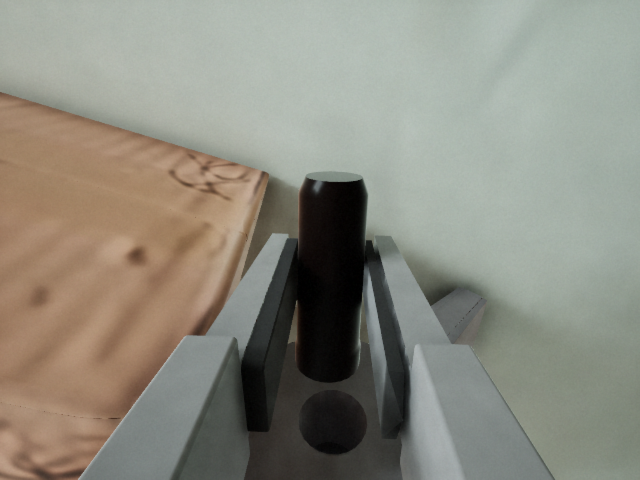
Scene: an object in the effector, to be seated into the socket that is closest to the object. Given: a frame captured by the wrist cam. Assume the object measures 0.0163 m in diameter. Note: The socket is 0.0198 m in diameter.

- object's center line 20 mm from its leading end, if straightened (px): [329, 296]
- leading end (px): [327, 359]
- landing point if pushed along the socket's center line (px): [325, 418]
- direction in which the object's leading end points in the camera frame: [-0.02, 0.93, 0.36]
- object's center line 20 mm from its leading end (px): [329, 290]
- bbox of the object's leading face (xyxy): [295, 339, 359, 382]
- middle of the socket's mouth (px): [332, 419]
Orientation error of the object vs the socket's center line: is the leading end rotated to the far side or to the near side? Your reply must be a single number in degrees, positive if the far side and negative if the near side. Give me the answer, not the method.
-8
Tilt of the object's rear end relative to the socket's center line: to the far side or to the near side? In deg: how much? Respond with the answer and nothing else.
8° to the far side
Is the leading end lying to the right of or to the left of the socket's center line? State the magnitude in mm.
2 mm left
